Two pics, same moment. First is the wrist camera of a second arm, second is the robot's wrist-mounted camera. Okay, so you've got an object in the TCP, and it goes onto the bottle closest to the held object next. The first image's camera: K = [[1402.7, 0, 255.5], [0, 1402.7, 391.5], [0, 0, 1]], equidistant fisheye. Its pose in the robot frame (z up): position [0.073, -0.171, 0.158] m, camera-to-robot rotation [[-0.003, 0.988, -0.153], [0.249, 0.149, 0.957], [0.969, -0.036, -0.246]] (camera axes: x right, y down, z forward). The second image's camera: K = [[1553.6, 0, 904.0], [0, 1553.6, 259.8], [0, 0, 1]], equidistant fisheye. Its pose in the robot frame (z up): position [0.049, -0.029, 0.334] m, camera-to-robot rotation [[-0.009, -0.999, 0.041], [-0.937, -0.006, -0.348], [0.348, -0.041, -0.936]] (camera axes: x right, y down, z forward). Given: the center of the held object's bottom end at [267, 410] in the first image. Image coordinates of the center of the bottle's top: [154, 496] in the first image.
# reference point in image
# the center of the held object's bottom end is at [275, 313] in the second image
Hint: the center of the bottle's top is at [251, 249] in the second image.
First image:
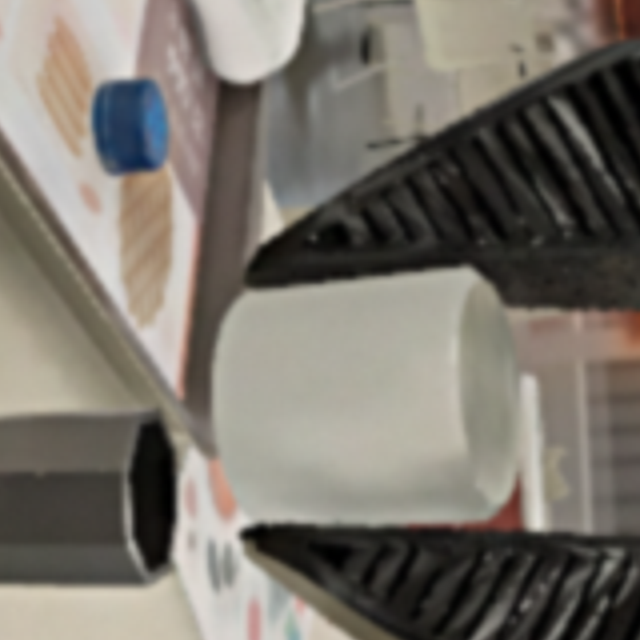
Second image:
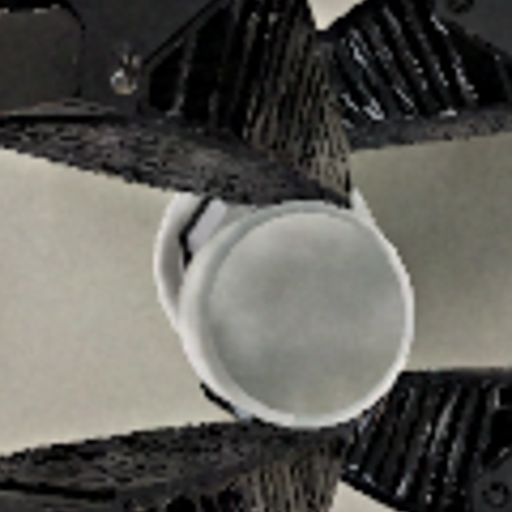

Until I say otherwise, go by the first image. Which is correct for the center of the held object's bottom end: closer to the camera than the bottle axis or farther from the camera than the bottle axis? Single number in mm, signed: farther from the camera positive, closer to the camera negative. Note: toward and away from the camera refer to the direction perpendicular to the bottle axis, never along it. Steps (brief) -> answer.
Leading end at [267, 410], bottle at [154, 496]
Gap along the axis ≈ 14.8 mm
Pushed straight on, it lands at [143, 414]
Its miss has a component of 9.0 px closer to the camera
Scale that way ≈ 2.75 px/mm
Offset = 9.0 / 2.75 = 3.3 mm
=> -3.3
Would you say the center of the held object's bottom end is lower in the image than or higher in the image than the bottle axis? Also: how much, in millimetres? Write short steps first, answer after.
Leading end at [267, 410], bottle at [154, 496]
Gap along the axis ≈ 14.8 mm
Pushed straight on, it lands at [143, 414]
Its miss has a component of 82.4 px up in the image
Scale that way ≈ 8.57 px/mm
Offset = 82.4 / 8.57 = 9.6 mm
=> 9.6 mm higher
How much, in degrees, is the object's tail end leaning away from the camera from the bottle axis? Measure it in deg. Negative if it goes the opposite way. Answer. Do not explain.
-11
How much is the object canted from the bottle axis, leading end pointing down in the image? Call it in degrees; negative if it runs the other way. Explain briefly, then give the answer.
Leading end at [267, 410]
20 mm back along its center line: [435, 396]
If it were straight, that would be at [443, 404]
The difference has a component of 6.6 px up in the image
At about 9.2 px/mm, that's 6.6 / 9.2 = 0.7 mm
Its tail end leans asin(0.7 / 20) = 2° that way, so its leading end points down in the image
=> 2
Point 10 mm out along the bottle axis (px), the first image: [236, 495]
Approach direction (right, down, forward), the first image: [-0.97, 0.04, 0.25]
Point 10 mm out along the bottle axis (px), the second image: [246, 246]
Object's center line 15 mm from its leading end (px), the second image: [293, 314]
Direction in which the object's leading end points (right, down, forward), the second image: [-0.53, 0.03, 0.85]
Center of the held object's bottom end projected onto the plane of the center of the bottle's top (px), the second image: [280, 314]
